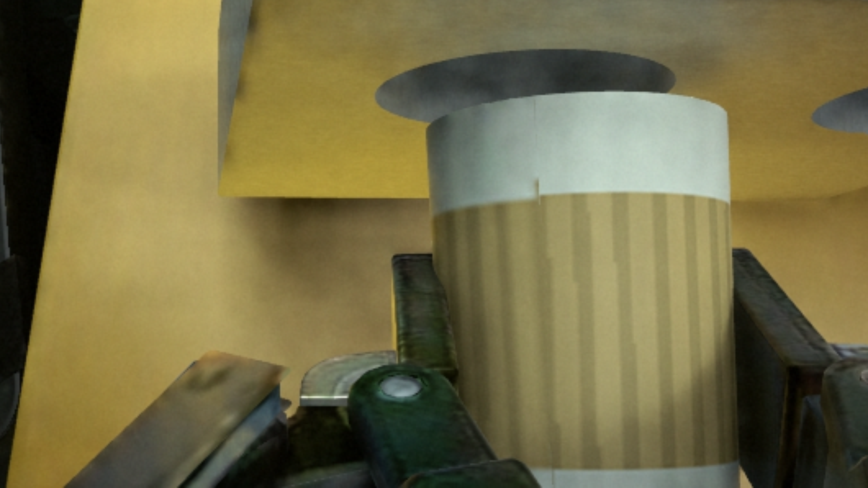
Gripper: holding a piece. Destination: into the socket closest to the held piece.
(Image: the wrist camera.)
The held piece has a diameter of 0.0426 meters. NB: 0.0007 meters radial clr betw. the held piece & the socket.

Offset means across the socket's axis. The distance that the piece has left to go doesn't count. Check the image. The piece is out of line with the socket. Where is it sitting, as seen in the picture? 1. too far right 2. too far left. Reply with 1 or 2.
1
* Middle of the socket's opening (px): (522, 93)
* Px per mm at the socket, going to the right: 6.8
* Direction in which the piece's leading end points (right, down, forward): [-0.01, -0.99, 0.15]
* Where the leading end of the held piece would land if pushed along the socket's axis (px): (570, 86)
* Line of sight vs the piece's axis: 78.2 degrees

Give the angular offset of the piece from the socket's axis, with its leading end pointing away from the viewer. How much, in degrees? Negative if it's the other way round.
-1.1

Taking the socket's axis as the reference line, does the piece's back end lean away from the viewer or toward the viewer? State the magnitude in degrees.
Away, 1.1 degrees

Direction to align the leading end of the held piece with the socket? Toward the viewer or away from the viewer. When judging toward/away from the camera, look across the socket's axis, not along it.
Away
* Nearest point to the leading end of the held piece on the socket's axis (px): (524, 132)
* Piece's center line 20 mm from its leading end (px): (578, 263)
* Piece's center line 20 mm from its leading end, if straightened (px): (579, 263)

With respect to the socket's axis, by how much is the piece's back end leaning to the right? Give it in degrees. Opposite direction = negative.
-0.4
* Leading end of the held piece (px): (572, 126)
